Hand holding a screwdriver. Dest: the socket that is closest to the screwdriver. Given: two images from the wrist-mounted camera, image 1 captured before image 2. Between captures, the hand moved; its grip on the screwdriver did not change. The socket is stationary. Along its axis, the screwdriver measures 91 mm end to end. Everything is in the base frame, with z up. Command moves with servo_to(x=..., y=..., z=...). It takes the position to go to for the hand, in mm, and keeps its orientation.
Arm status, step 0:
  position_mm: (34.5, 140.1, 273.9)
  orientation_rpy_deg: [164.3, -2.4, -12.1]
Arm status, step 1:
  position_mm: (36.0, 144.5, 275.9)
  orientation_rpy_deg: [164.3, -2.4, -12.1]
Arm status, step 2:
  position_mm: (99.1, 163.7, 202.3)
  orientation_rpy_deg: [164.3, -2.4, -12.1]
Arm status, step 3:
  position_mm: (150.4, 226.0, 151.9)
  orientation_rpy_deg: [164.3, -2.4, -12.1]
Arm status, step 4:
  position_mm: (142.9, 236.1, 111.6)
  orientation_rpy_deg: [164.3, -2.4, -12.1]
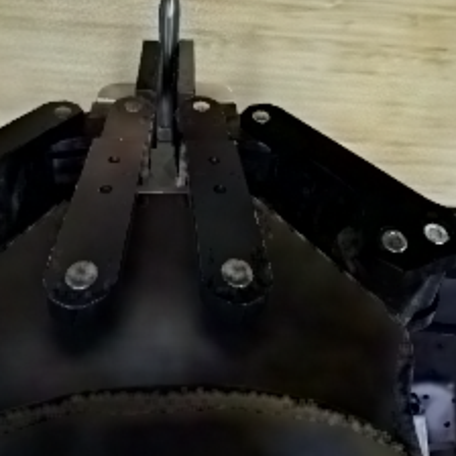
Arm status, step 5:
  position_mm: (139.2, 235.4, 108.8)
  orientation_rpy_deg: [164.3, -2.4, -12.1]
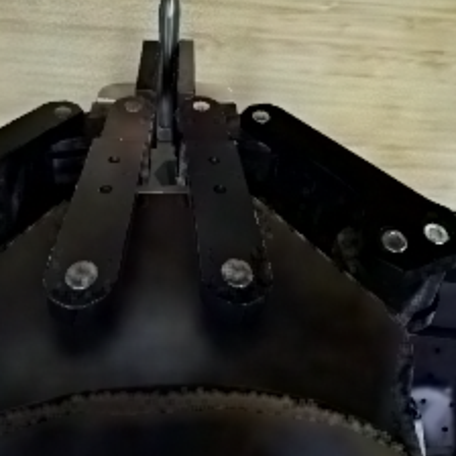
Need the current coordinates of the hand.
(139.2, 235.4, 108.8)

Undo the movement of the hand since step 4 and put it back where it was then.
servo_to(x=142.9, y=236.1, z=111.6)

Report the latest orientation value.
[164.3, -2.4, -12.1]
